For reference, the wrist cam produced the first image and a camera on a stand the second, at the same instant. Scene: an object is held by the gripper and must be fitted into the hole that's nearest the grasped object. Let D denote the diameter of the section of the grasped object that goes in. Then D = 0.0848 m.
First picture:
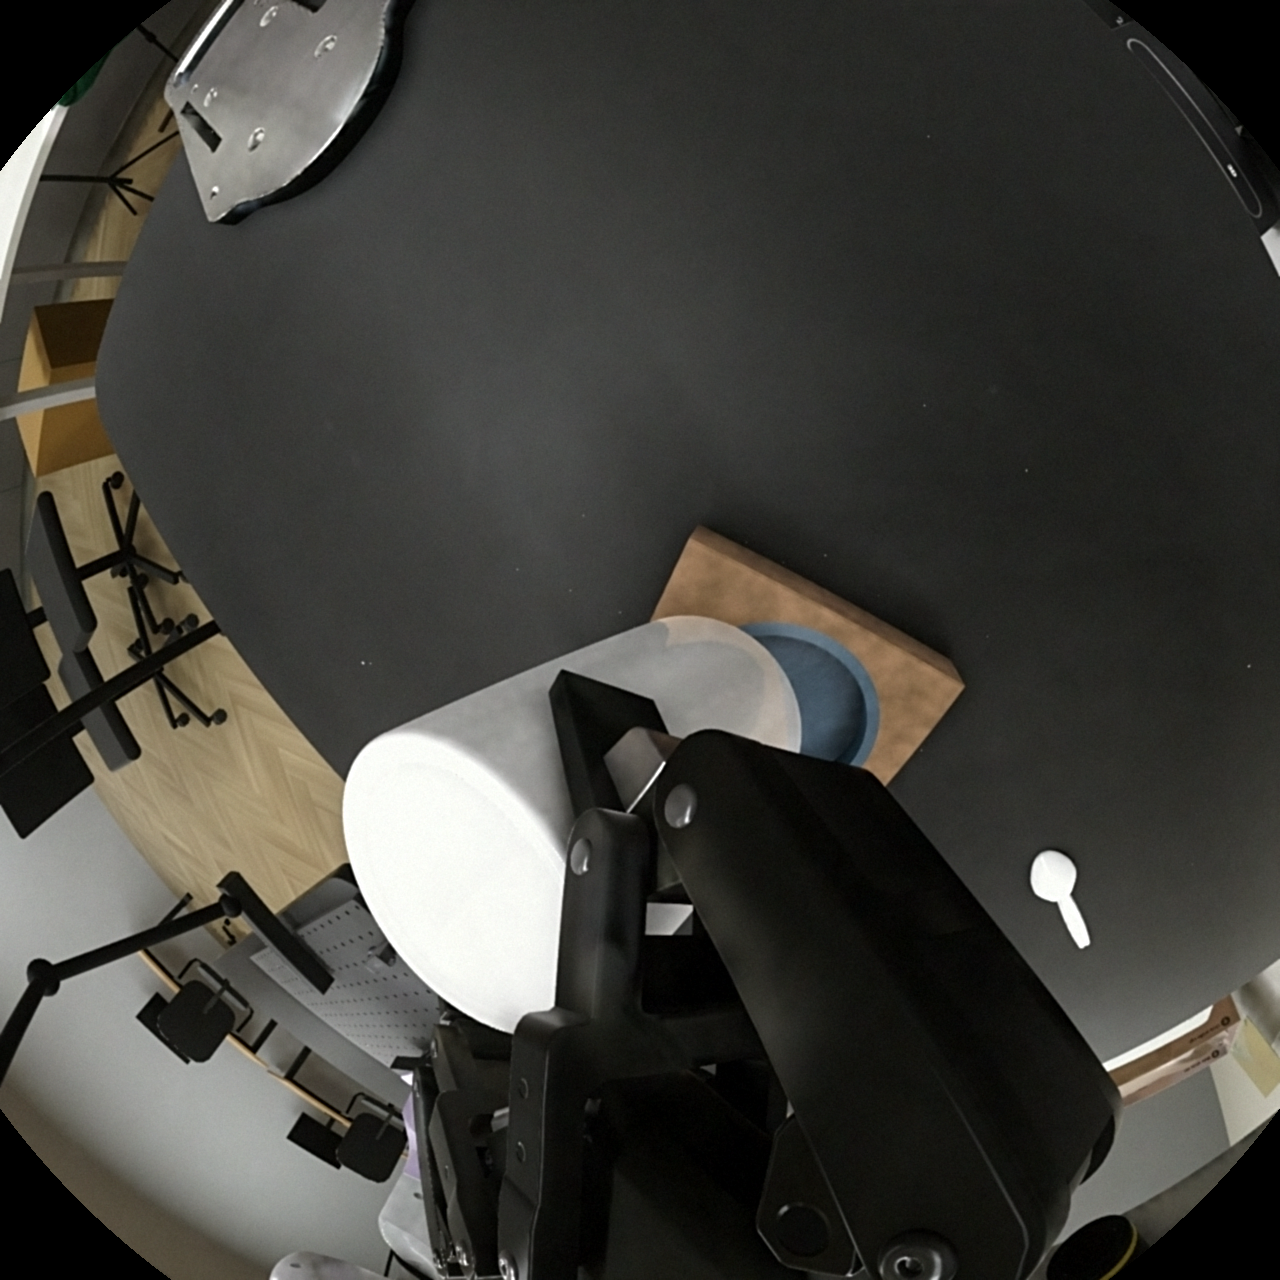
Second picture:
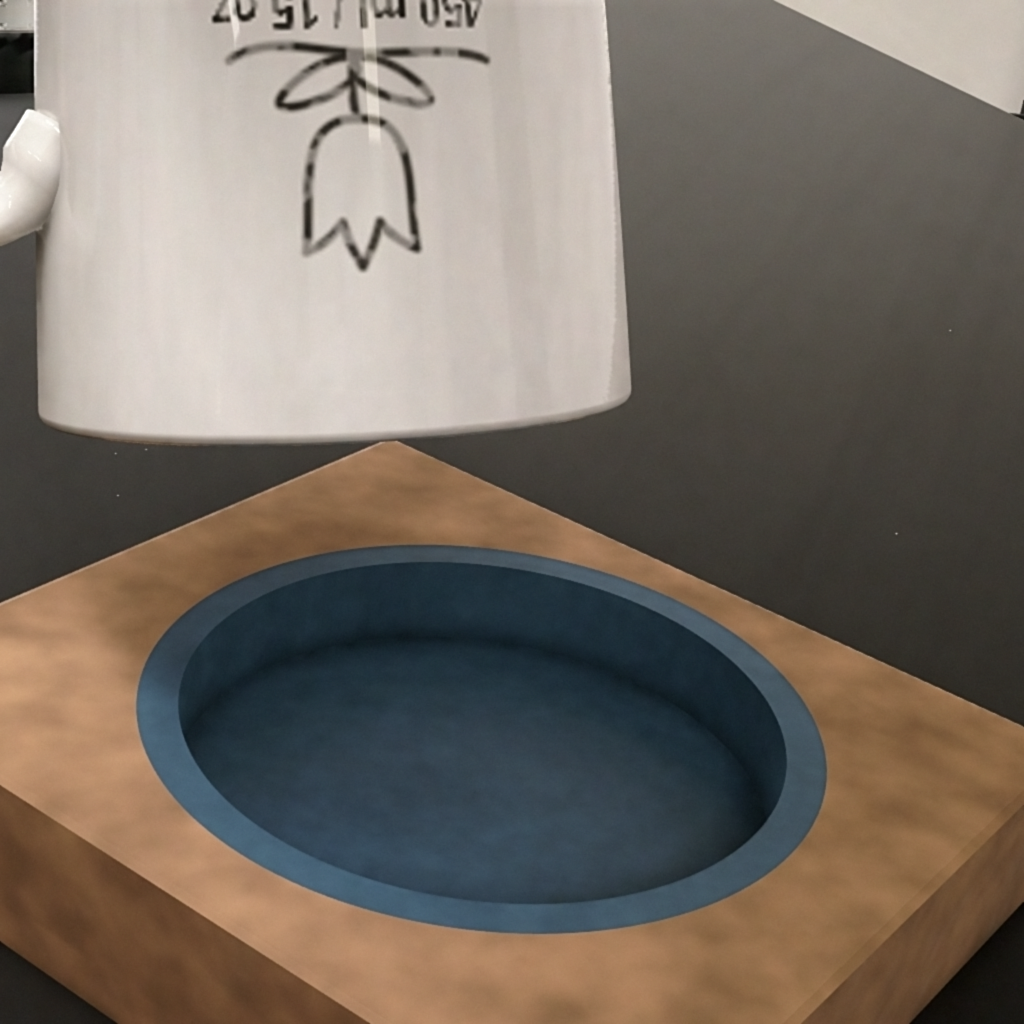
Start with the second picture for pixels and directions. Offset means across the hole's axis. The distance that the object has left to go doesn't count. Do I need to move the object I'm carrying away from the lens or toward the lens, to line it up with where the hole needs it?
I need to move it toward the lens.

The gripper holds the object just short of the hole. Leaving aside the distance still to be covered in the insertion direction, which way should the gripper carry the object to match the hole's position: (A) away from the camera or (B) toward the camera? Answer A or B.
B

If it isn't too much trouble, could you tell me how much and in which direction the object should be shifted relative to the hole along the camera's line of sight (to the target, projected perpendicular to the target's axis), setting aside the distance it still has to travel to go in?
23.8 mm toward the camera

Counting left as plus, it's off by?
26.0 mm

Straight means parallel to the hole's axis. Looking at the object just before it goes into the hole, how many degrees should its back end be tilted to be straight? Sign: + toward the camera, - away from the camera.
+17°

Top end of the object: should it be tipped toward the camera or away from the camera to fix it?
toward

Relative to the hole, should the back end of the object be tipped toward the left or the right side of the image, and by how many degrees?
Toward the right side, 9 degrees

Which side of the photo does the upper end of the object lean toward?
The left.
